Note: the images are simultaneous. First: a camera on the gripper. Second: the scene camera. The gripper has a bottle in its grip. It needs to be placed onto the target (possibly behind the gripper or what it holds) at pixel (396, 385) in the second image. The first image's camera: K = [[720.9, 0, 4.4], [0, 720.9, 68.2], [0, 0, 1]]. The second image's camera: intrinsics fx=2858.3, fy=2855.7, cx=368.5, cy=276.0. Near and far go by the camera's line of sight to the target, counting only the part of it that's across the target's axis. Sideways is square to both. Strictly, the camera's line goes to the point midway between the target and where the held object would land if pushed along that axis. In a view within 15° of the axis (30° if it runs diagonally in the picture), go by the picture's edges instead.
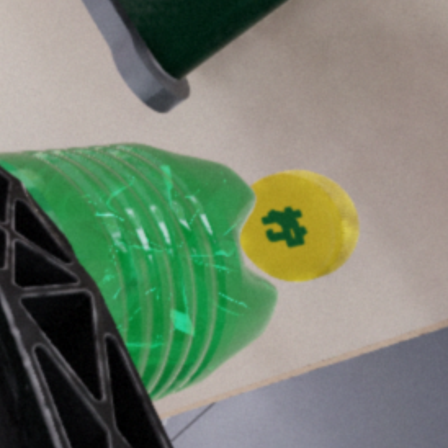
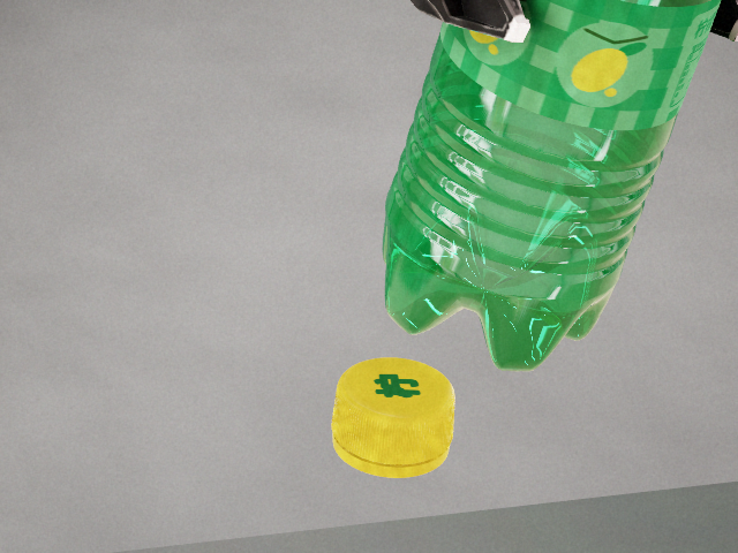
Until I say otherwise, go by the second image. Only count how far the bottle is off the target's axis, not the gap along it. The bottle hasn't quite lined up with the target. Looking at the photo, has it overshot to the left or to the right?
It has overshot to the right.

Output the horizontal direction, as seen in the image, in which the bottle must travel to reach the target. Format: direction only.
left

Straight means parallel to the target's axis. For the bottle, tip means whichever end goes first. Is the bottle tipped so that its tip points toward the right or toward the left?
Its tip points toward the left.

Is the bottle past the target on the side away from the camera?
Yes

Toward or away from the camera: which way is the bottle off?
Away from the camera
